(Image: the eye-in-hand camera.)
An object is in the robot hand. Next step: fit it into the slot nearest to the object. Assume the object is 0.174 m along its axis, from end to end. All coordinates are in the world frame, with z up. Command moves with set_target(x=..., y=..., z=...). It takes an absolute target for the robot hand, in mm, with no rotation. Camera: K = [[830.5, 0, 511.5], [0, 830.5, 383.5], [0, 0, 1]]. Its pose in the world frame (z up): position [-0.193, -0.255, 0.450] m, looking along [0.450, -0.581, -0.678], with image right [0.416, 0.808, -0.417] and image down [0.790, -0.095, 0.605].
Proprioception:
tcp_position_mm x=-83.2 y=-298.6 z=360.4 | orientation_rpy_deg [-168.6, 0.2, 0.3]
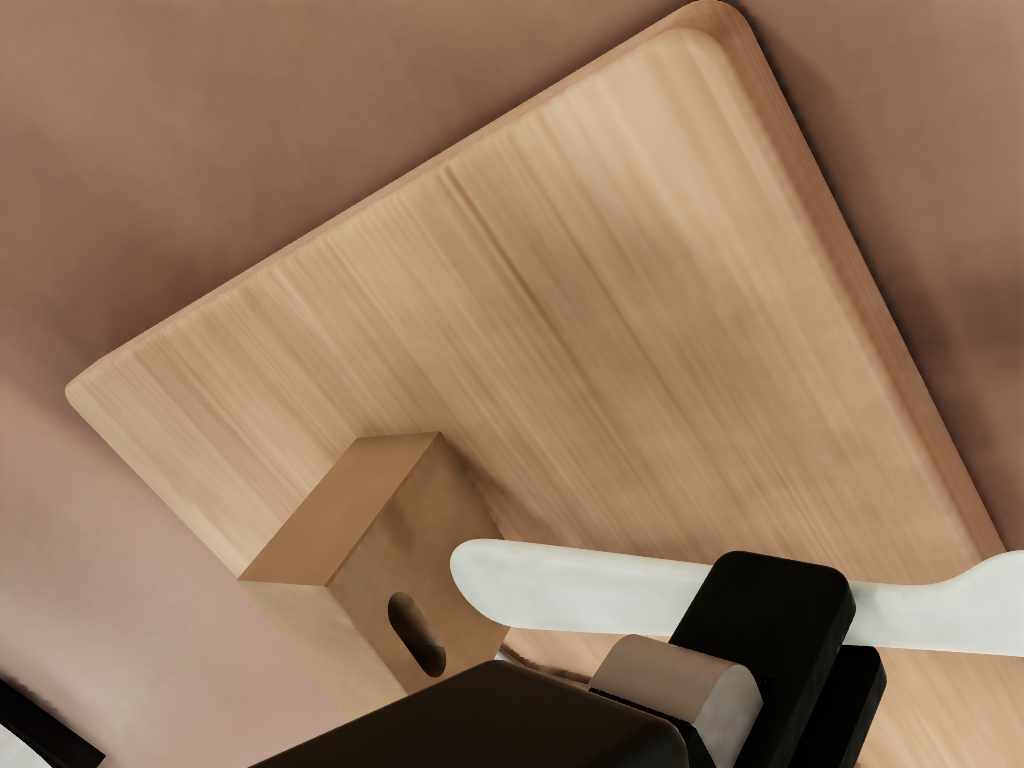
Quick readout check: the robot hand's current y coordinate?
-298.6 mm

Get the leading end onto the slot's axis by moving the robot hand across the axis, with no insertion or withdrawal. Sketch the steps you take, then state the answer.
Now at x=-83.2 y=-298.6 z=360.4
Move by x=7.8 y=0.0 z=9.4
x: -83.2 + 7.8 = -75.4
y: -298.6 + 0.0 = -298.6
z: 360.4 + 9.4 = 369.8
=> set_target(x=-75.4, y=-298.6, z=369.8)

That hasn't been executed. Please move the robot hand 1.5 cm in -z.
set_target(x=-83.2, y=-298.6, z=345.4)
